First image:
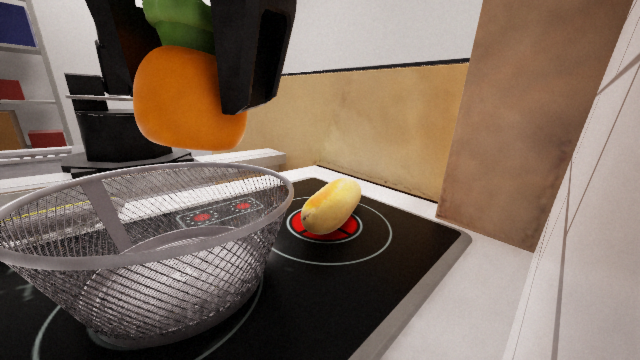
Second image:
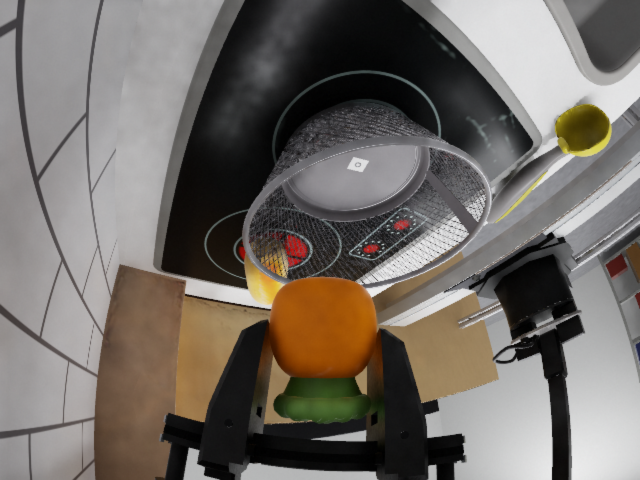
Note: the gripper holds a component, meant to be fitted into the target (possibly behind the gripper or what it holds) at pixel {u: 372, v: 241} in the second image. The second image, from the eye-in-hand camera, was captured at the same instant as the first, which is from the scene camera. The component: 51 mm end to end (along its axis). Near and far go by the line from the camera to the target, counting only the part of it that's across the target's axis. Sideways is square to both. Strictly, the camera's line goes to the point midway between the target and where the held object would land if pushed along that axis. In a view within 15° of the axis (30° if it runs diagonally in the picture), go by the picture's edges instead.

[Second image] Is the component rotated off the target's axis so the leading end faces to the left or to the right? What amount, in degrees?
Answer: right, 6.3°
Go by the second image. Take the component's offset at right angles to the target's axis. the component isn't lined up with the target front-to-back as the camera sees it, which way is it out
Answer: forward, toward the camera
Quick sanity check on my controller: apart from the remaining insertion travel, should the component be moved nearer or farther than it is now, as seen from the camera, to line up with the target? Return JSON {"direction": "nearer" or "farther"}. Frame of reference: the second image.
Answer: {"direction": "farther"}
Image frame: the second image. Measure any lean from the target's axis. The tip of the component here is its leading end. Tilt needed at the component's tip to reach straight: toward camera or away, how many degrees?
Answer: Away, 6.9°
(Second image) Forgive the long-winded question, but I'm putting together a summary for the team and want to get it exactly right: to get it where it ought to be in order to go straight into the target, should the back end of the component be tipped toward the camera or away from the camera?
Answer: Toward
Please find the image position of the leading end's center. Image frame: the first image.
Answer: [194, 145]
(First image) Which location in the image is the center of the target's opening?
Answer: [174, 188]
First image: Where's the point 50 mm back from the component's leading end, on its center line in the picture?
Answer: [200, 13]
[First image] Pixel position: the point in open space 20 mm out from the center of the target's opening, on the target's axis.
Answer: [168, 151]
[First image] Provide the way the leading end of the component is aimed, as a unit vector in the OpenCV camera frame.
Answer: [-0.16, 0.96, 0.21]
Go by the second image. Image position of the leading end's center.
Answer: [323, 287]
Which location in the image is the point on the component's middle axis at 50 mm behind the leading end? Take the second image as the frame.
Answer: [322, 417]
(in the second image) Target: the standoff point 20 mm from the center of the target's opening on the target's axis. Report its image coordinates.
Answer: [380, 278]
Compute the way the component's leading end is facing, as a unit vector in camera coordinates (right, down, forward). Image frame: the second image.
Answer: [0.01, -0.90, 0.44]
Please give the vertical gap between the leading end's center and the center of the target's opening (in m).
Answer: 0.0271 m
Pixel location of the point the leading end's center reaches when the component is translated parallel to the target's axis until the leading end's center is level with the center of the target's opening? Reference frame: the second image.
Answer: [317, 231]
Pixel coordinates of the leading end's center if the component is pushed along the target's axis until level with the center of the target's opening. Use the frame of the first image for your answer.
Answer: [201, 204]
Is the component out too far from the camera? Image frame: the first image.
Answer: No
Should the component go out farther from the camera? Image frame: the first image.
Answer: Yes
